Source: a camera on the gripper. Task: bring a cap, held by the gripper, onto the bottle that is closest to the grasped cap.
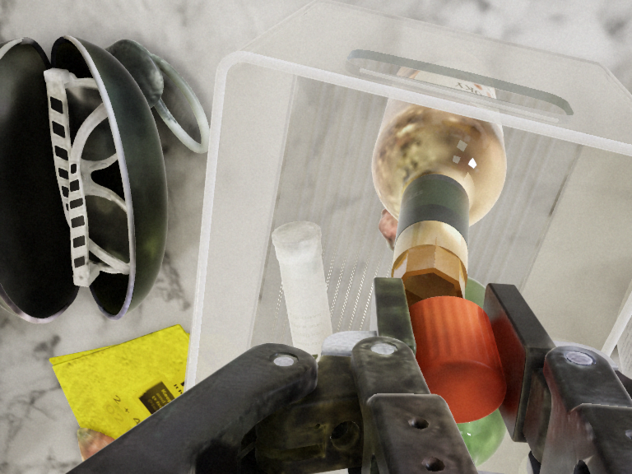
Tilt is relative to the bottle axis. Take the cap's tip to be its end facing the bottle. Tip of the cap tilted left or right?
Left
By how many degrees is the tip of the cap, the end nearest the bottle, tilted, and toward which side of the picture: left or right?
9° to the left
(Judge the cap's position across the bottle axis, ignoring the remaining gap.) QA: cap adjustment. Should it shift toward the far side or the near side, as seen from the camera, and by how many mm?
Near side, 2.3 mm
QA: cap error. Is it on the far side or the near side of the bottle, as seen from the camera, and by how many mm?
Far side, 2.3 mm
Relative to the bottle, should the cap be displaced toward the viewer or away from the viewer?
Toward the viewer
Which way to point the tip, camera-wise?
Away from the camera.
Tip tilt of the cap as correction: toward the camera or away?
As correction, the tip should be tilted 10° away from the camera.
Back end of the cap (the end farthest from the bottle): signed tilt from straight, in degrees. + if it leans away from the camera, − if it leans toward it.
10°
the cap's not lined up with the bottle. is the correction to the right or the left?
to the left
